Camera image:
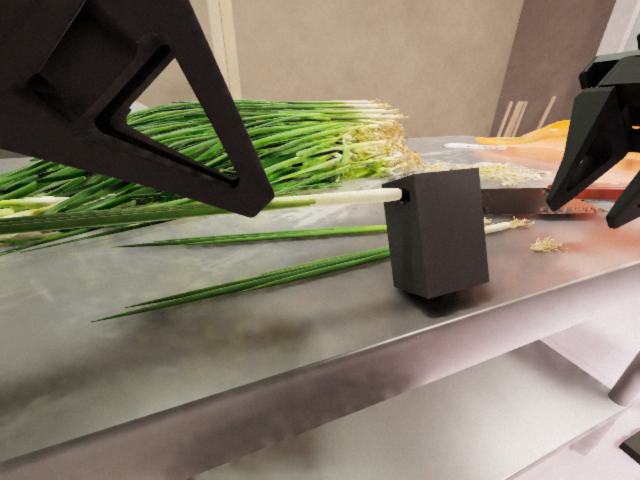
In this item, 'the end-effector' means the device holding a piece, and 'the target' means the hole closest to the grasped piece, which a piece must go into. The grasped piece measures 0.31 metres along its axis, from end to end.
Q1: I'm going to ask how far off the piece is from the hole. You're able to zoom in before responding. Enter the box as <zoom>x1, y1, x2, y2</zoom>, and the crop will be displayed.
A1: <zoom>340, 150, 440, 250</zoom>
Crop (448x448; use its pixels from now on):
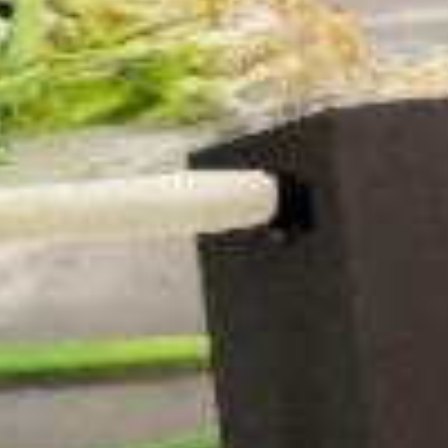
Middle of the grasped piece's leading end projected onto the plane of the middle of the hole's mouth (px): (292, 193)
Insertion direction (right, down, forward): [0.94, -0.16, 0.31]
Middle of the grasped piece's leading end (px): (273, 196)
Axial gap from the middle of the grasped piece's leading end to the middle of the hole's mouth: 2.5 mm
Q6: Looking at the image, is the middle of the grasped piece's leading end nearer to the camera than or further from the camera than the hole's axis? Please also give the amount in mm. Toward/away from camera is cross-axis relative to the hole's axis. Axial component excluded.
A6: 0.9 mm nearer
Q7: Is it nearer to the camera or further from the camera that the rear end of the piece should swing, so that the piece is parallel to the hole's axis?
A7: Nearer
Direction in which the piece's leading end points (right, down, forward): [0.96, -0.12, 0.25]
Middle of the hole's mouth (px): (288, 210)
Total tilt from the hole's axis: 4 degrees
